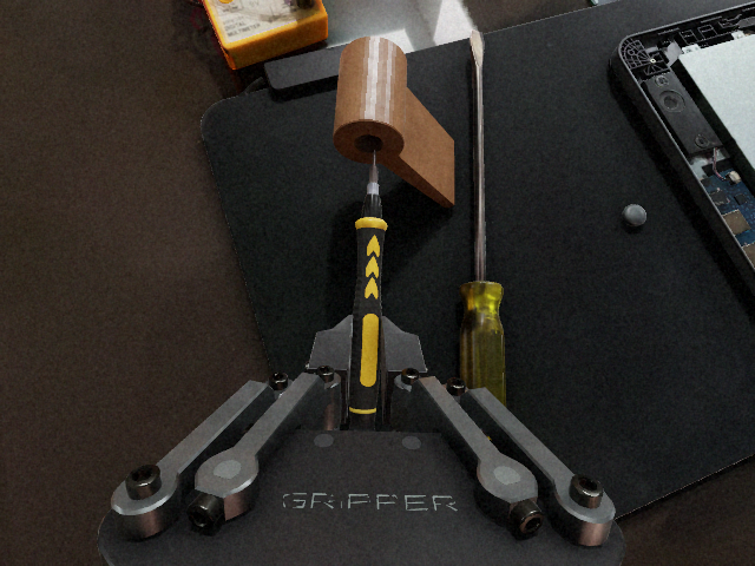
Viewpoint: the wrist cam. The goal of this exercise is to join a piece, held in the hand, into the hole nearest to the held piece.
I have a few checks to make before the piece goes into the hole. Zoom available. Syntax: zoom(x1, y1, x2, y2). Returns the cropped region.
zoom(300, 110, 420, 230)
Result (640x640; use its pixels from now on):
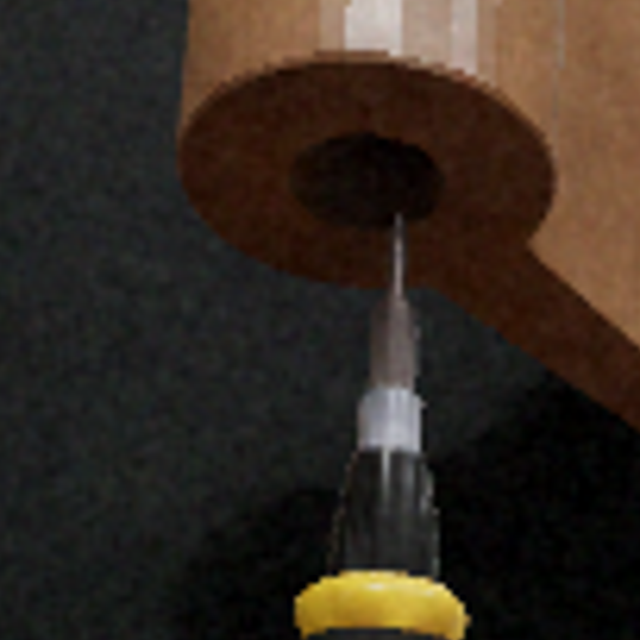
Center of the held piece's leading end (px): [399, 212]
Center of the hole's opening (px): [366, 183]
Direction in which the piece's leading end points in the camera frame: [0.04, -1.00, 0.08]
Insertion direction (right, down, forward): [0.05, -0.96, 0.28]
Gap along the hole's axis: 0.9 mm
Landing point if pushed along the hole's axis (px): [400, 203]
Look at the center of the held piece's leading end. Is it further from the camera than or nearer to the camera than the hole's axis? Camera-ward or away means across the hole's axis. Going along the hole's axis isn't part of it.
Further
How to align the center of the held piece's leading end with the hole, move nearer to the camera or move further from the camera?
Nearer
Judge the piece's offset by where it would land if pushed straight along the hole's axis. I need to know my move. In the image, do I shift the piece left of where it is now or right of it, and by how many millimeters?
Left of it, 3.0 mm
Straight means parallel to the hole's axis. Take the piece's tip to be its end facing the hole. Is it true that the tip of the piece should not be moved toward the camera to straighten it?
Yes
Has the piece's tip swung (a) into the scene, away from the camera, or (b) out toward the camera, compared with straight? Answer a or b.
b
